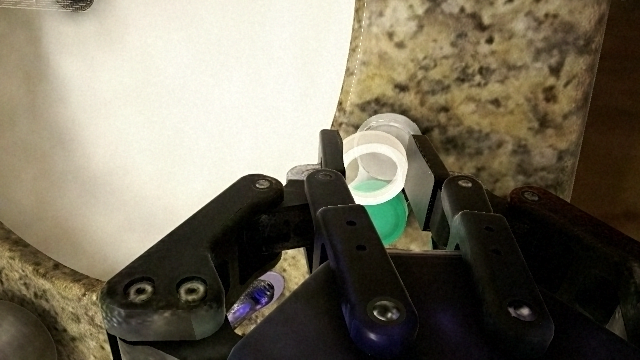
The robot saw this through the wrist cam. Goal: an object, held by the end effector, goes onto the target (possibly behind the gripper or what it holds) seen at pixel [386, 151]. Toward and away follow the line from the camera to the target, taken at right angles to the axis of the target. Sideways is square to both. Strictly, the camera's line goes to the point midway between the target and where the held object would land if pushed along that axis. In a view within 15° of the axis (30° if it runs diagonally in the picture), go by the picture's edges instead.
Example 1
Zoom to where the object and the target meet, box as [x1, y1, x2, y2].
[310, 90, 470, 250]
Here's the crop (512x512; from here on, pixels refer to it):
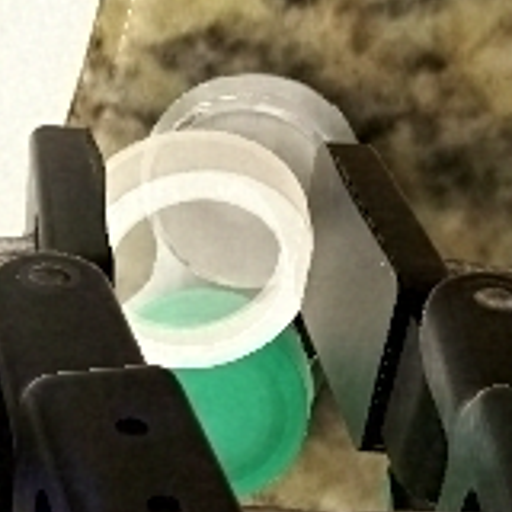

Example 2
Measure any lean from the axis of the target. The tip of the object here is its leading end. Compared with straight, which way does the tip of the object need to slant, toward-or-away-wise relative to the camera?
Away from the camera

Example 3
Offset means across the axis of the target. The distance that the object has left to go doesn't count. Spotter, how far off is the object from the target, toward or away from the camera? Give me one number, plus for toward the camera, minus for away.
-3.1 mm

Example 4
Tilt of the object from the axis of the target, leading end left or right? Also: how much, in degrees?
left, 21°

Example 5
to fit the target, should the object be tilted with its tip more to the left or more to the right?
right

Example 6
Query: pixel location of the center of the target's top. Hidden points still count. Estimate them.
(243, 197)

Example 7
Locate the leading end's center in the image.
(186, 237)

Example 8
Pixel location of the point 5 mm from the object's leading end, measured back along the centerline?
(191, 258)

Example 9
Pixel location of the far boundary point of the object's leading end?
(138, 331)

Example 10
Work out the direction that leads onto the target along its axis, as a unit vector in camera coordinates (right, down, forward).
[0.28, -0.37, 0.89]

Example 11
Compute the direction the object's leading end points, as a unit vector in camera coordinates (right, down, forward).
[-0.03, -0.57, 0.82]

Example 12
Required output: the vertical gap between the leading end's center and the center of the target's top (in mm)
14.2 mm

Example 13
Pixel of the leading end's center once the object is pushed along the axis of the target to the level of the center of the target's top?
(205, 202)
